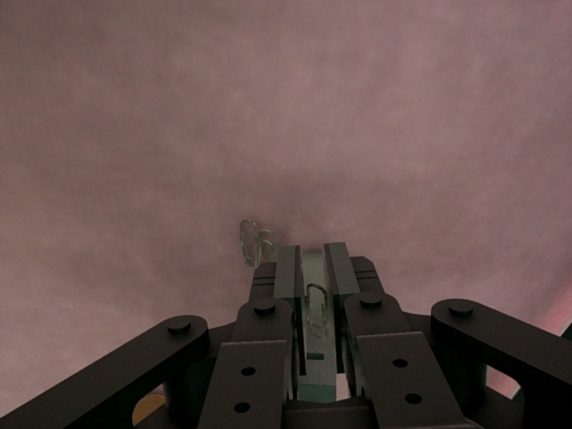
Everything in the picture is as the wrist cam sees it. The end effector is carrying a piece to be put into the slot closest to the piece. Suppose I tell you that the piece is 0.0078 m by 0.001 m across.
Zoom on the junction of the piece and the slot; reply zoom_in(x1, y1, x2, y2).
zoom_in(240, 280, 360, 400)
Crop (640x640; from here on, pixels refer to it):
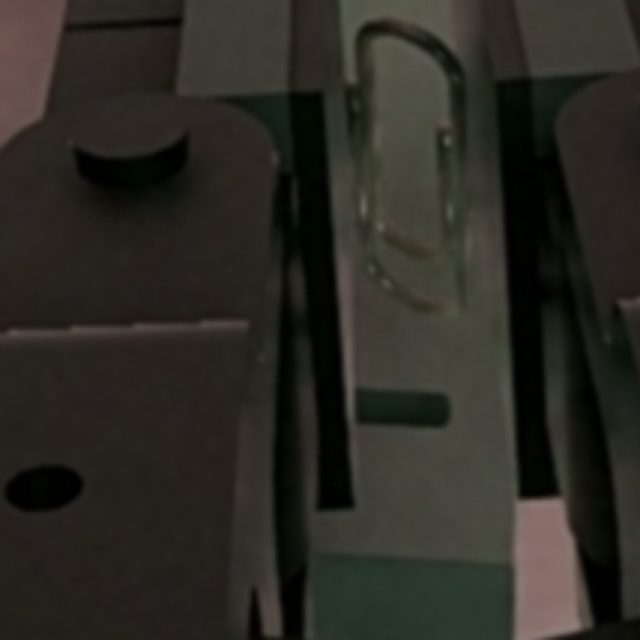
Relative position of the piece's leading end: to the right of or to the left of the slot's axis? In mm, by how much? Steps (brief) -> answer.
Leading end at (416, 306), slot at (377, 407)
Gap along the axis ≈ 10.4 mm
Pushed straight in, it lands at (418, 402)
Its miss has a component of 41.2 px right
Scale that way ≈ 15.63 px/mm
Offset = 41.2 / 15.63 = 2.6 mm
Answer: 2.6 mm right
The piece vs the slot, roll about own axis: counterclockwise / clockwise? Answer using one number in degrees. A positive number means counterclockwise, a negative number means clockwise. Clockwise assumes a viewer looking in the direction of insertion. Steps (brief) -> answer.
Across its leading end, its midline runs from (372, 286) to (460, 326)
Matched to the slot, that would run from (367, 304) to (465, 308)
So it's rolled about 25° clockwise
Answer: -25
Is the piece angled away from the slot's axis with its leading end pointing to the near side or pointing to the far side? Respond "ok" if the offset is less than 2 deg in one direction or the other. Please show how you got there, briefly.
If it were straight, the piece would be seen about 35° from end-on
It's seen about 32° from end-on
Its tail end leans 35 - 32 = 3° to the near side, so its leading end points to the far side
Answer: Far side
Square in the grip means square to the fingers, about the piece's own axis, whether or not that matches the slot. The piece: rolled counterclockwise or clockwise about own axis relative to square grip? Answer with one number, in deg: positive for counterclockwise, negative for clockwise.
-31
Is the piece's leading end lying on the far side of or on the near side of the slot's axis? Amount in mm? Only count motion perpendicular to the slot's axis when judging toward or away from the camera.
0.3 mm to the far side
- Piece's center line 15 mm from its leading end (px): (408, 166)
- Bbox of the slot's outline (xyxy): [303, 385, 451, 428]
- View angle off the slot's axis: 33 deg
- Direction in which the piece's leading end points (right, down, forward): [0.07, 0.71, 0.70]
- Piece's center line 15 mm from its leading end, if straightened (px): (412, 154)
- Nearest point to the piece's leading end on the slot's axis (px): (373, 311)
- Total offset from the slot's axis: 2.7 mm
